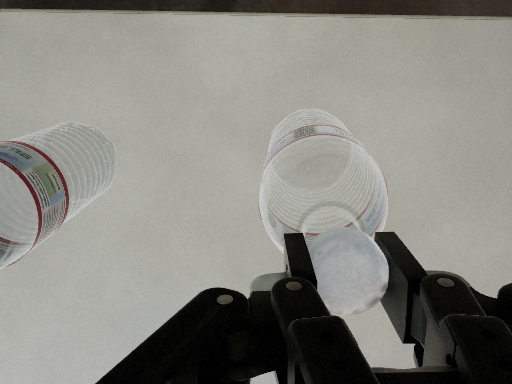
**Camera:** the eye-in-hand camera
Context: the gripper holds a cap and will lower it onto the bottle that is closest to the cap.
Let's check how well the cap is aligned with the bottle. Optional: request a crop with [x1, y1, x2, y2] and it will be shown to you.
[270, 180, 400, 310]
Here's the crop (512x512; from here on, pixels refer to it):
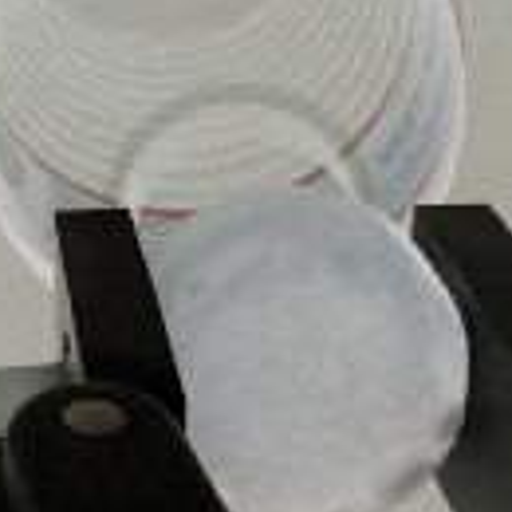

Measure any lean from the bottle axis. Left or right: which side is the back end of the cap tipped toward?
Right

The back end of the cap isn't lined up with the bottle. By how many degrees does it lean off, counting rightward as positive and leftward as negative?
+6°

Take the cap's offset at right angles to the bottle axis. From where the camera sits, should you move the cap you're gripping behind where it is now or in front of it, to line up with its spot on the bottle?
In front

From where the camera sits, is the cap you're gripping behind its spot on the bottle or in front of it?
Behind

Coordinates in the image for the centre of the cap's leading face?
[280, 338]

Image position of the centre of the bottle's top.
[247, 252]

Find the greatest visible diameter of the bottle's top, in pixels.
236 px

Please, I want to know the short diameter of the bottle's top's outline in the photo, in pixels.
215 px

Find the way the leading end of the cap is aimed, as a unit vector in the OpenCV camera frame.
[-0.02, -0.21, 0.98]

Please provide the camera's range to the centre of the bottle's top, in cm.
18.0 cm

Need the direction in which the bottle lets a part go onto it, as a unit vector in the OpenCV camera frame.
[0.07, -0.27, 0.96]

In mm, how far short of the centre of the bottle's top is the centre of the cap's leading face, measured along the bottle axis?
16 mm

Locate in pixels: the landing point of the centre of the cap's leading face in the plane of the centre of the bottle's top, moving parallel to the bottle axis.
[262, 267]

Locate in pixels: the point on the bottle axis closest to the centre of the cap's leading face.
[263, 322]
